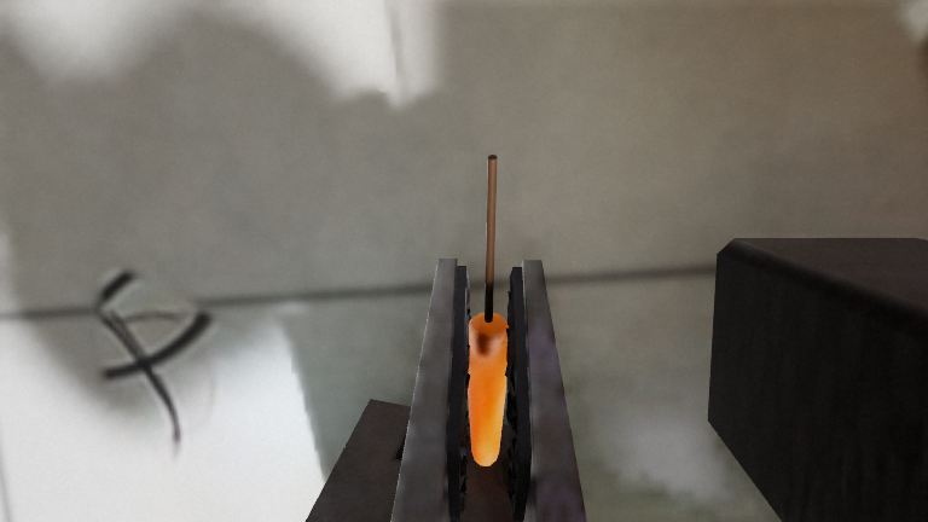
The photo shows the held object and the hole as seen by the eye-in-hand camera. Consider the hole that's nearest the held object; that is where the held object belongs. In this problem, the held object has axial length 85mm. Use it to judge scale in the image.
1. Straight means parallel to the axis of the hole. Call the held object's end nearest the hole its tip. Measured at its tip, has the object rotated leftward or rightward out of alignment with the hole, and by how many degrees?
Leftward, 4°

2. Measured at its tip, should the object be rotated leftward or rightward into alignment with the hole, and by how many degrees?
Rightward, 4°

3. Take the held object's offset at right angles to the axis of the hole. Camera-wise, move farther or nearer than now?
Nearer

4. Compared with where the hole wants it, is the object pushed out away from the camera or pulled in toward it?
Pushed out

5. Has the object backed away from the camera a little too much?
Yes

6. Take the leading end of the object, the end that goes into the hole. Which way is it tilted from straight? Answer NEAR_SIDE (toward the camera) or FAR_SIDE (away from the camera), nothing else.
NEAR_SIDE

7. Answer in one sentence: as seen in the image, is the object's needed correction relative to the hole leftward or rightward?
Its needed correction is rightward.
